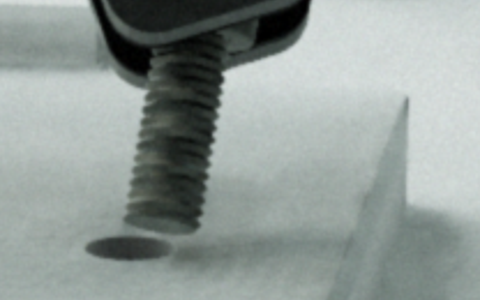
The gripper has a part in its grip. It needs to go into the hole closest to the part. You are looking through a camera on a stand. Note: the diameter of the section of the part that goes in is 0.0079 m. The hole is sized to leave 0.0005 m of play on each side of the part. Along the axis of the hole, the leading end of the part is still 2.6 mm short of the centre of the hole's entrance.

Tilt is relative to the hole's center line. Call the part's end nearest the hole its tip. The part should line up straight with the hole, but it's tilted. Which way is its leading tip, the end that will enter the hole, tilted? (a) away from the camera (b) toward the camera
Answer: b
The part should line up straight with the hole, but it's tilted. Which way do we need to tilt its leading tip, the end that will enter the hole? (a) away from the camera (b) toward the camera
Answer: a
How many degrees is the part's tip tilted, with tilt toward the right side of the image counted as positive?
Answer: -10°
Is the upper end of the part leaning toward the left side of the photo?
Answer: No
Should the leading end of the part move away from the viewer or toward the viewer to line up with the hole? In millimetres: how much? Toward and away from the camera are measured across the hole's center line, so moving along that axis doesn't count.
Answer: 1.3 mm away
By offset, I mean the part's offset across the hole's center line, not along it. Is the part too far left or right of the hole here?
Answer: right
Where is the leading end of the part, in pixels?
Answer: (161, 225)
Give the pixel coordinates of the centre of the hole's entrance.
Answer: (130, 247)
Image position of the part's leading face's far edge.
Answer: (158, 233)
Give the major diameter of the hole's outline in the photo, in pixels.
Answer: 89
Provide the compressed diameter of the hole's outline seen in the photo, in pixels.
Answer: 24
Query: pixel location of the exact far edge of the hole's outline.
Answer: (130, 235)
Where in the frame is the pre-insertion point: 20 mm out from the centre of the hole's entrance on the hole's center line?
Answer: (129, 53)
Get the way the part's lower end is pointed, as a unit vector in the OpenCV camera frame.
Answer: [-0.16, 0.98, -0.13]
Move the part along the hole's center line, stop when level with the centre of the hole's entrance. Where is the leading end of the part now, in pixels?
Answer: (161, 250)
